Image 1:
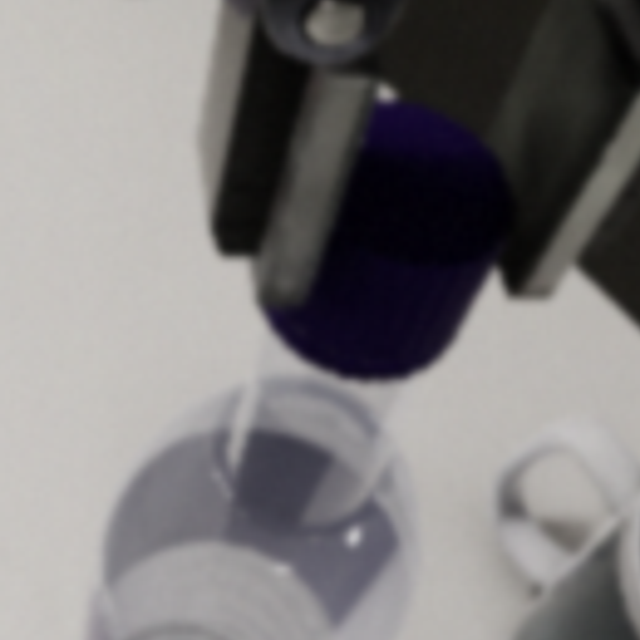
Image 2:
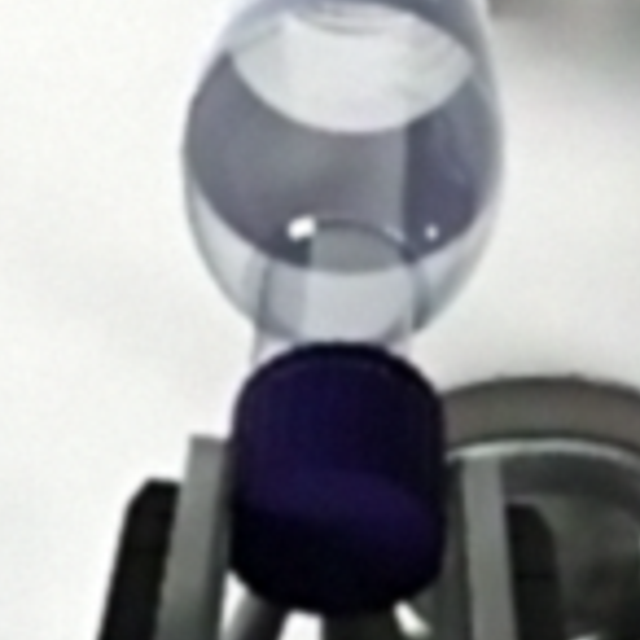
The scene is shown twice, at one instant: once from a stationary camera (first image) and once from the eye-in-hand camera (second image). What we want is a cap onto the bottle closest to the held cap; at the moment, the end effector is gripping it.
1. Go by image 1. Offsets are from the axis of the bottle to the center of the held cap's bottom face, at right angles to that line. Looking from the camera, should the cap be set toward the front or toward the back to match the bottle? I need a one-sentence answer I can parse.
It should be set toward the front.

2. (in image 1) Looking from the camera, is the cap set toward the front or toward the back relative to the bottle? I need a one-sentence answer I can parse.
It is set toward the back.

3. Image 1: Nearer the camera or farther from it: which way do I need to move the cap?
Nearer the camera.
